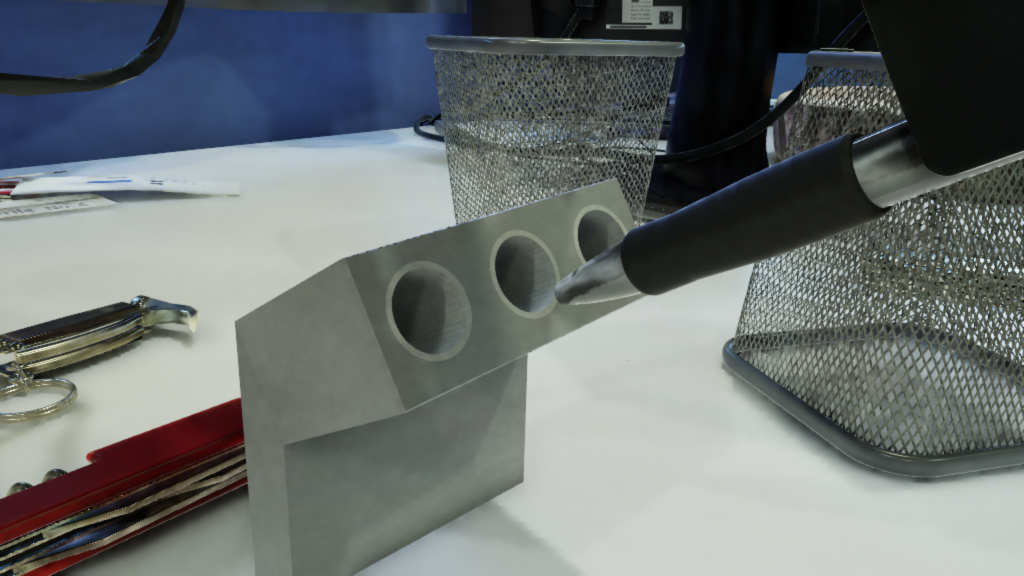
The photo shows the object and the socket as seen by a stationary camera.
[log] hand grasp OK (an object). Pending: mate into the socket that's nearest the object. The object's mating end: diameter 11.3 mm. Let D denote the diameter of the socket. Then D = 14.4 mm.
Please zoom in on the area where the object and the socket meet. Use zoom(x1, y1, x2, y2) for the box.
zoom(450, 160, 740, 450)
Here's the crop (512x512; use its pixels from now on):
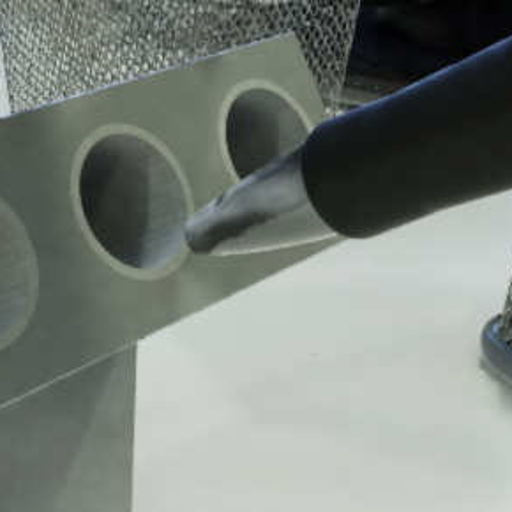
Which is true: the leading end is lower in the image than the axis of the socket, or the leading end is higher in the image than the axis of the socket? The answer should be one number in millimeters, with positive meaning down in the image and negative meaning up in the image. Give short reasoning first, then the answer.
Leading end at [199, 236], socket at [134, 200]
Gap along the axis ≈ 5.2 mm
Pushed straight in, it lands at [165, 248]
Its miss has a component of 55.6 px down in the image
Scale that way ≈ 9.77 px/mm
Offset = 55.6 / 9.77 = 5.7 mm
So: 5.7
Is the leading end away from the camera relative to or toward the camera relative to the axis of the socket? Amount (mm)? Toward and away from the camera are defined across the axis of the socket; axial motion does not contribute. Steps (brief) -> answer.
Leading end at [199, 236], socket at [134, 200]
Gap along the axis ≈ 5.2 mm
Pushed straight in, it lands at [165, 248]
Its miss has a component of 10.8 px away from the camera
Scale that way ≈ 7.0 px/mm
Offset = 10.8 / 7.0 = 1.5 mm
So: 1.5 mm away
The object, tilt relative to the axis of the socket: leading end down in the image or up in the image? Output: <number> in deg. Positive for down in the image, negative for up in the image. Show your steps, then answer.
Leading end at [199, 236]
30 mm back along its center line: [438, 144]
If it were straight, that would be at [439, 148]
The difference has a component of 3.4 px up in the image
At about 11.81 px/mm, that's 3.4 / 11.81 = 0.3 mm
Its tail end leans asin(0.3 / 30) = 1° that way, so its leading end points down in the image
So: 1
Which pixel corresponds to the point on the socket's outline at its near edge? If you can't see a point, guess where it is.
[85, 218]
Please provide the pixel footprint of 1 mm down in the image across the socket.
9.8
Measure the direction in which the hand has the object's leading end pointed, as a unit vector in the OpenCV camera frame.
[-0.63, 0.26, 0.73]
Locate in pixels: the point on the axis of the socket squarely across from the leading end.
[168, 186]
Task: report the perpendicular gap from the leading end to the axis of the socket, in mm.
5.9
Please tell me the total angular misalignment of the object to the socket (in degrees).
1
